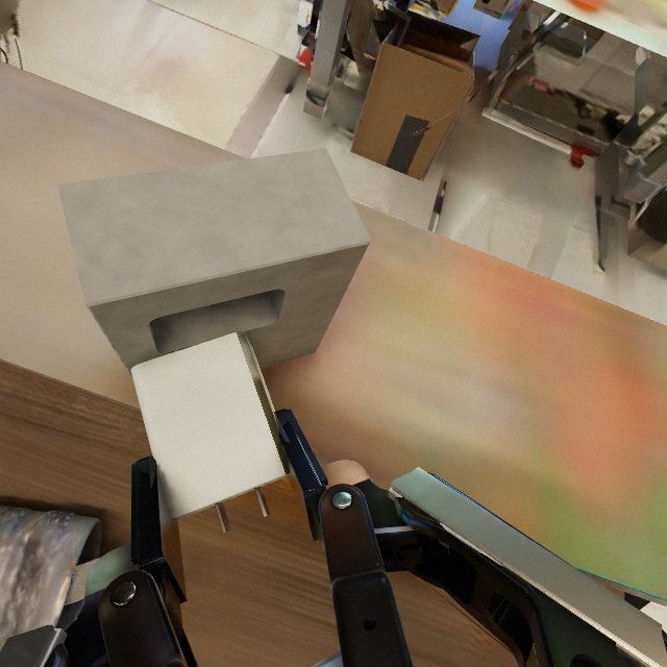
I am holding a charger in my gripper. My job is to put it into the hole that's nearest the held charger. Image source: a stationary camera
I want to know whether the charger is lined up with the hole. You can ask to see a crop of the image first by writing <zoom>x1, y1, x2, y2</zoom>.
<zoom>0, 220, 380, 600</zoom>
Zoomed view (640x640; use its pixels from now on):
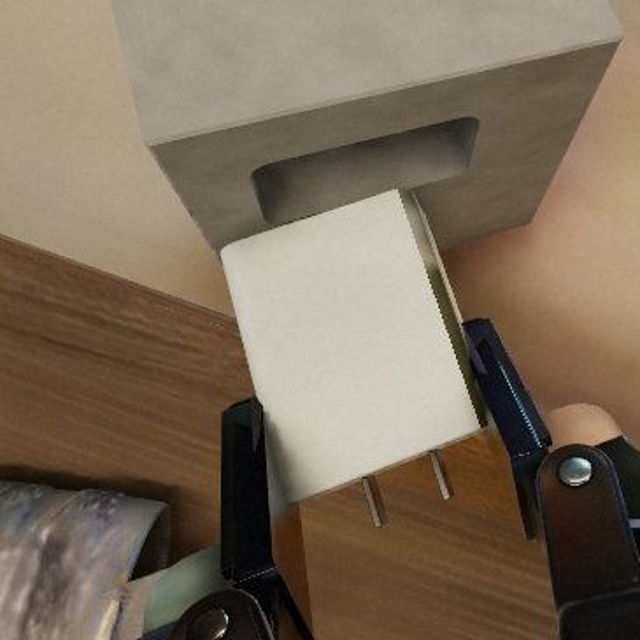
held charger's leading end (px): (328, 230)
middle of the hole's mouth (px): (371, 171)
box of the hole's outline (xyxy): [244, 111, 482, 227]
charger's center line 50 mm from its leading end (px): (402, 474)
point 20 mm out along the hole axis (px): (405, 271)
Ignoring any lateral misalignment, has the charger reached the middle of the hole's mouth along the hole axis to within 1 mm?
yes
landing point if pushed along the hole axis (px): (328, 228)
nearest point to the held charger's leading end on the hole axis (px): (371, 172)
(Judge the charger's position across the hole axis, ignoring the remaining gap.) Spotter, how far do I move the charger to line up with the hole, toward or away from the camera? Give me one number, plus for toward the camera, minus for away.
+21.3 mm
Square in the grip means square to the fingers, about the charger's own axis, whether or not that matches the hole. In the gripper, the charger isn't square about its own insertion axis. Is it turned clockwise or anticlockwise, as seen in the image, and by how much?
anticlockwise, 9°
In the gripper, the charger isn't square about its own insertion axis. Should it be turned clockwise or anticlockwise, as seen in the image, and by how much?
clockwise, 9°
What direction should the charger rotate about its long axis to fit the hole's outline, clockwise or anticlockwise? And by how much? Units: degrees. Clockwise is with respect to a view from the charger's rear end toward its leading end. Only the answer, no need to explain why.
clockwise, 12°
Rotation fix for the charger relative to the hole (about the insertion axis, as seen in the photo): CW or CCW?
CW
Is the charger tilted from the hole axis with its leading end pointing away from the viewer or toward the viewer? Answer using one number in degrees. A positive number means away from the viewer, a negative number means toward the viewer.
-1
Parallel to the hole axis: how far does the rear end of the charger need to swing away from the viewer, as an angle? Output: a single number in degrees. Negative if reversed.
-1
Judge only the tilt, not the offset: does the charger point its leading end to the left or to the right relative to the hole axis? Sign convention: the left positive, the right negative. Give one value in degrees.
0
